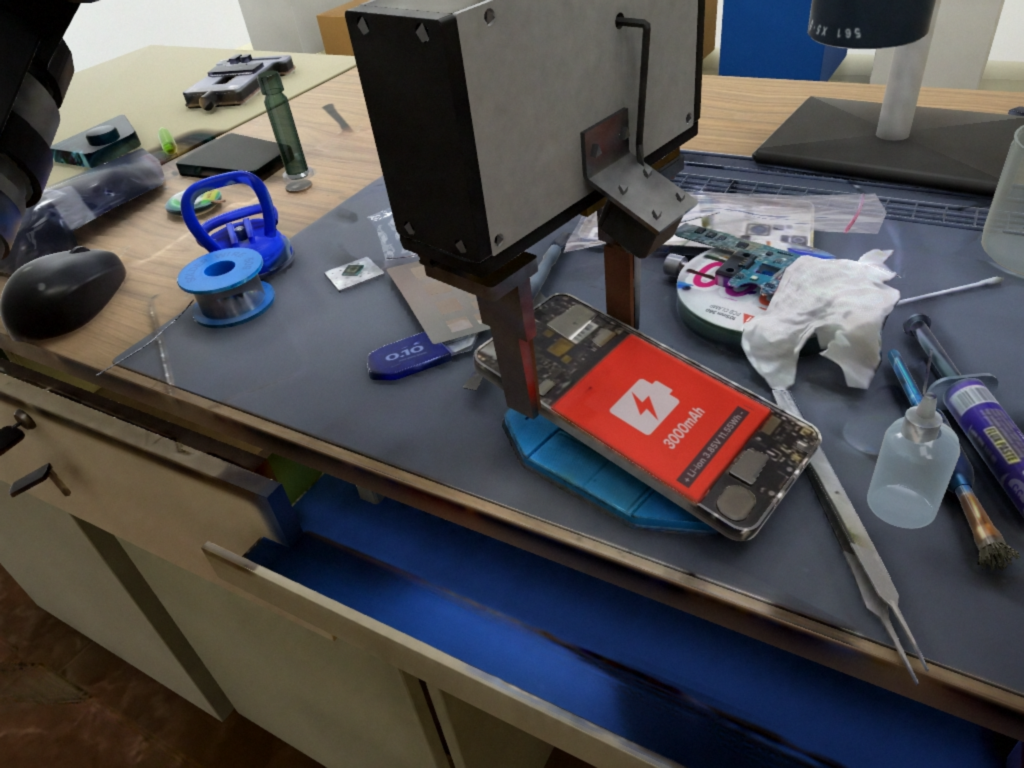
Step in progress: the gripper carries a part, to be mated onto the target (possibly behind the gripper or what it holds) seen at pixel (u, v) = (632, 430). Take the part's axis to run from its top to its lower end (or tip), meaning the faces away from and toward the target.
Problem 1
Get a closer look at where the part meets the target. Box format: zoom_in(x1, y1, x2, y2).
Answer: zoom_in(260, 180, 830, 750)
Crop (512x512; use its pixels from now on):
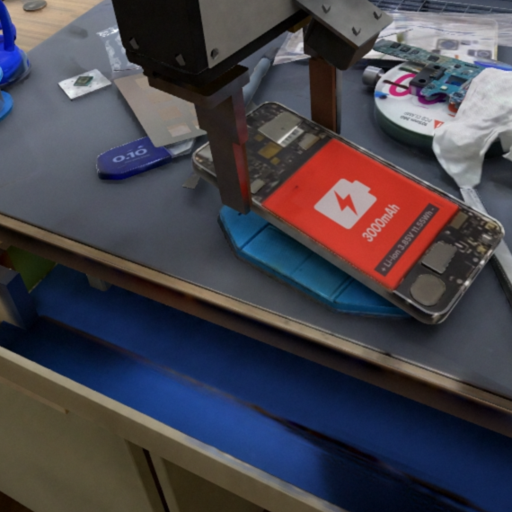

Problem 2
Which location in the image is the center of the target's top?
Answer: (334, 224)

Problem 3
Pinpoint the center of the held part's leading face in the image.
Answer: (339, 201)

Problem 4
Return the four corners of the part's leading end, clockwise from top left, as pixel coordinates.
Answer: (185, 169), (268, 104), (505, 237), (435, 333)

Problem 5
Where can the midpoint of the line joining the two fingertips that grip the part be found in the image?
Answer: (284, 165)

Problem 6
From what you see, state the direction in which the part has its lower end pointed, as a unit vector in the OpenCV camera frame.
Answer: [-0.02, 0.68, 0.73]

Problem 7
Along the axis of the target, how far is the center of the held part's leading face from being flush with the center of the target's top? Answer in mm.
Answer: 20.2 mm

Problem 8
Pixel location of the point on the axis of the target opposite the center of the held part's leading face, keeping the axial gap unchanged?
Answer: (334, 196)

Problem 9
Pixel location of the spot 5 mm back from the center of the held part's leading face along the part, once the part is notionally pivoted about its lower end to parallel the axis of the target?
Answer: (339, 194)

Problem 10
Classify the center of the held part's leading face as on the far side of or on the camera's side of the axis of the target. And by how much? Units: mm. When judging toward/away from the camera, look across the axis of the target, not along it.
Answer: camera's side, 3.9 mm

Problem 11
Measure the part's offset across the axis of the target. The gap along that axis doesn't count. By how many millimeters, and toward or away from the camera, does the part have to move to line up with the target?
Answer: 3.9 mm away from the camera.

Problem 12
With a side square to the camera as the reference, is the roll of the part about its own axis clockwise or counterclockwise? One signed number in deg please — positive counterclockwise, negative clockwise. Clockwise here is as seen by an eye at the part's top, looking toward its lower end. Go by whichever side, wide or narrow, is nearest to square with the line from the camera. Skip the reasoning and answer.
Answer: -24.8

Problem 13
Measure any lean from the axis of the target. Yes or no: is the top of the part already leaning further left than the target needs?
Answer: no

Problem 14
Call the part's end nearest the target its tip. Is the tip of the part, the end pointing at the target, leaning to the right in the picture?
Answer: No

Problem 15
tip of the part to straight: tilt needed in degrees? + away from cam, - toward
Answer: -6.7°

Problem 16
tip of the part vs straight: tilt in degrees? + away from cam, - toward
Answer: +6.7°

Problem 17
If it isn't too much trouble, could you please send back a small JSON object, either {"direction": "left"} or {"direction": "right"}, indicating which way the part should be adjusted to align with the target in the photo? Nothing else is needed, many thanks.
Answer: {"direction": "left"}

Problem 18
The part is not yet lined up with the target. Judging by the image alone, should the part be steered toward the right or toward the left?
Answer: Toward the left
